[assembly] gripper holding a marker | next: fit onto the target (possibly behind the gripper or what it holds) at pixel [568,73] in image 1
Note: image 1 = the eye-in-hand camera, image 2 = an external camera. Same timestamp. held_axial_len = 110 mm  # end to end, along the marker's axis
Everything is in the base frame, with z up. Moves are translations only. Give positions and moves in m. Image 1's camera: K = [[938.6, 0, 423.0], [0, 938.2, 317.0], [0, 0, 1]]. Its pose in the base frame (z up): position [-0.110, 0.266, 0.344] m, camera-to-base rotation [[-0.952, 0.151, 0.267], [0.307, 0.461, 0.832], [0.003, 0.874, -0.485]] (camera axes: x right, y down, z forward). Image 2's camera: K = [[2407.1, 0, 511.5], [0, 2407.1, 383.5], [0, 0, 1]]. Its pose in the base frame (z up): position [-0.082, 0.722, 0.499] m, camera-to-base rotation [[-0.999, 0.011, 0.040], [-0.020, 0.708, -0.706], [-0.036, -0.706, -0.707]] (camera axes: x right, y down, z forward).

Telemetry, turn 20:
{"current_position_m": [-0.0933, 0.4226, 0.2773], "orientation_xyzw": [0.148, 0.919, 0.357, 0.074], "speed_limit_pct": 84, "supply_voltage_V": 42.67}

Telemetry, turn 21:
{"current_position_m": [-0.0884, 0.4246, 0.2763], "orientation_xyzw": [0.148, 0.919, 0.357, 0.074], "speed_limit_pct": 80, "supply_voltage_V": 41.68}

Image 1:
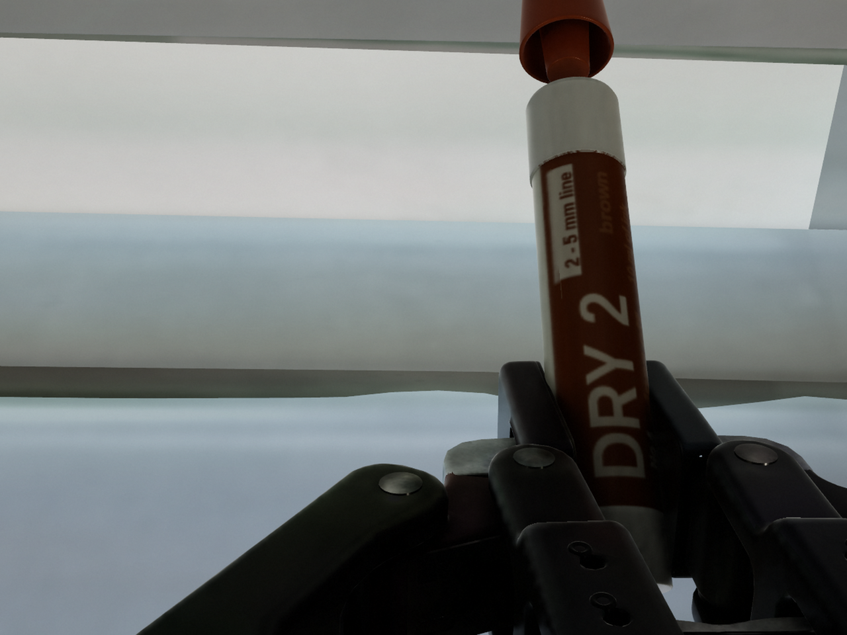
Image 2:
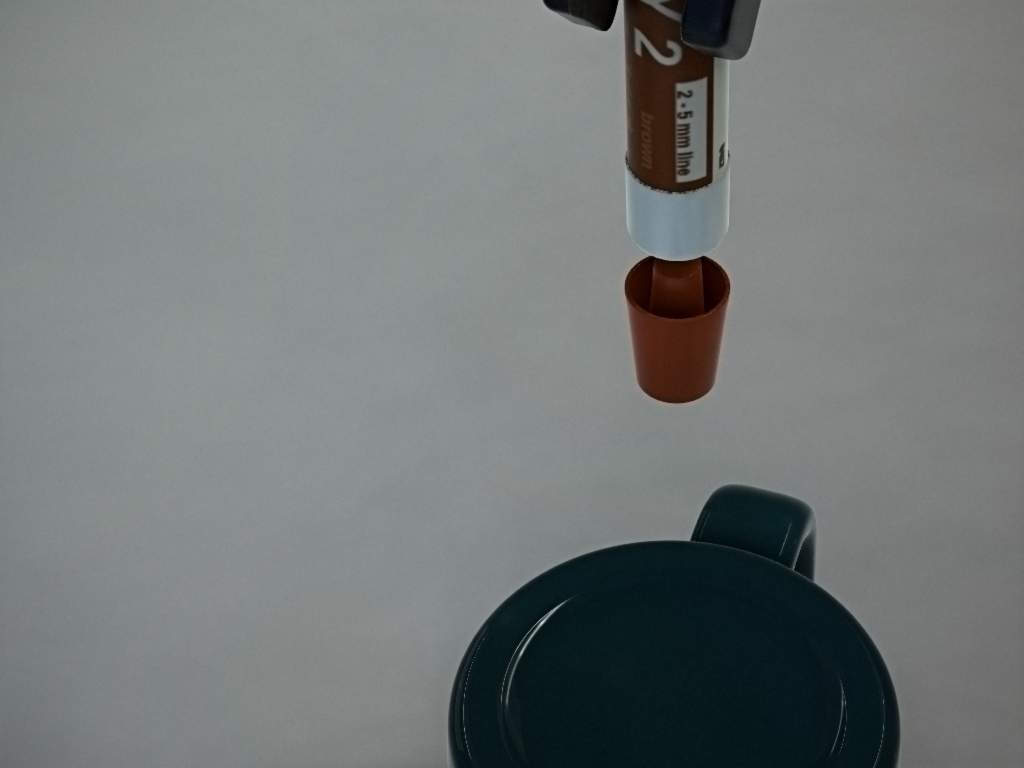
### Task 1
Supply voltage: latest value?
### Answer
41.68 V

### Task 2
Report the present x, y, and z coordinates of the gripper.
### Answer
[-0.0884, 0.4246, 0.2763]

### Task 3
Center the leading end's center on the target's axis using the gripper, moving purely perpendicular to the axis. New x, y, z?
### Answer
[-0.0885, 0.4247, 0.2763]
